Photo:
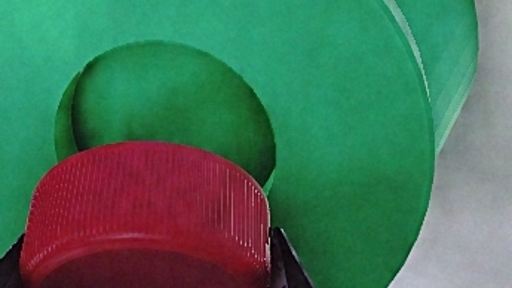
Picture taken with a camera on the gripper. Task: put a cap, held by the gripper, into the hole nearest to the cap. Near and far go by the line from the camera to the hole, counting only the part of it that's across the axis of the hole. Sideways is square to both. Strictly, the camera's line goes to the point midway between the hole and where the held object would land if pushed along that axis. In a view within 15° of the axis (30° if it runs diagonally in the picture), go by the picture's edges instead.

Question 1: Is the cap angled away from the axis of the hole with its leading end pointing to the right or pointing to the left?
left
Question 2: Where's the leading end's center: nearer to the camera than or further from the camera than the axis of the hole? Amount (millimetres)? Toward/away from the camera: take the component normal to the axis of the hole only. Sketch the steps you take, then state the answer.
Leading end at [151, 215], hole at [162, 148]
Gap along the axis ≈ 14.4 mm
Pushed straight in, it lands at [176, 163]
Its miss has a component of 6.7 px further from the camera
Scale that way ≈ 6.02 px/mm
Offset = 6.7 / 6.02 = 1.1 mm
=> 1.1 mm further
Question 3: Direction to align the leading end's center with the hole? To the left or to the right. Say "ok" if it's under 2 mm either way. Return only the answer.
left
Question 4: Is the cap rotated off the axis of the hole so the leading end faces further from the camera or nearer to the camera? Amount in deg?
20 degrees nearer
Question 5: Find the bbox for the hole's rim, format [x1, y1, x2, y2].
[54, 41, 275, 249]
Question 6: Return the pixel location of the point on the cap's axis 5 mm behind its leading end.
[148, 250]
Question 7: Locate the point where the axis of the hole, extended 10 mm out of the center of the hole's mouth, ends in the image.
[144, 182]
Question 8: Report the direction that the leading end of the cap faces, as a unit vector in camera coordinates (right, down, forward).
[-0.01, -0.64, 0.77]
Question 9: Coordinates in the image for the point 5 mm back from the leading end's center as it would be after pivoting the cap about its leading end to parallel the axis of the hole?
[140, 236]
